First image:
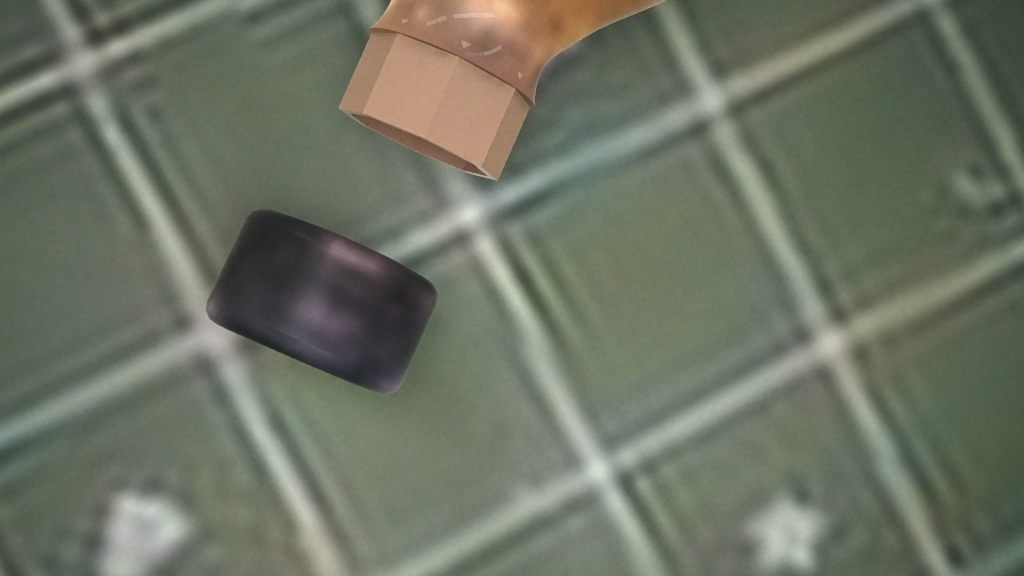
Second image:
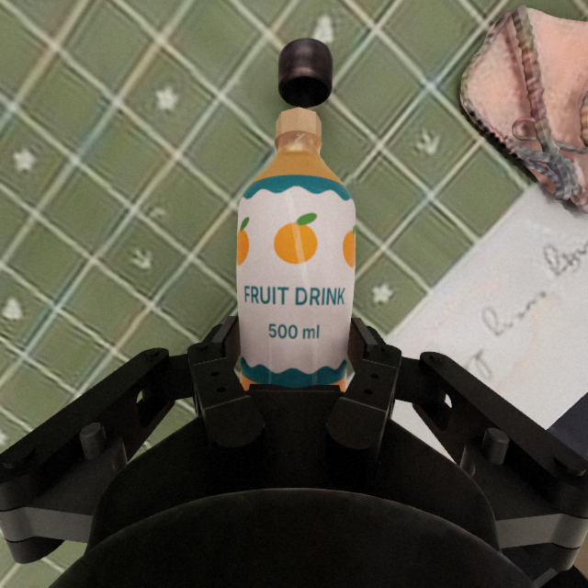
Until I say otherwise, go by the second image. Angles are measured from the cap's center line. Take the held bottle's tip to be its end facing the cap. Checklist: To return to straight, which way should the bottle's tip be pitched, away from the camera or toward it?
The tip should be pitched 5.4° toward the camera.

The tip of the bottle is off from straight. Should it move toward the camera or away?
toward

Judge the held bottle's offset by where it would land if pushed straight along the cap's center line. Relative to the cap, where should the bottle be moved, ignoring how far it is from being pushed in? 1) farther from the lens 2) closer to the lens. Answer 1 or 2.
1

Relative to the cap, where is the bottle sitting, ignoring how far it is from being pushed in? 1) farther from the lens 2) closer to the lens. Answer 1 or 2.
2

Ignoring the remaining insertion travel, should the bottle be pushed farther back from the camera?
Yes.

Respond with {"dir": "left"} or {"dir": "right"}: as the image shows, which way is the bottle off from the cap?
{"dir": "left"}

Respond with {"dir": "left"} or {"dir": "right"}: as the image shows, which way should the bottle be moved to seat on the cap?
{"dir": "right"}
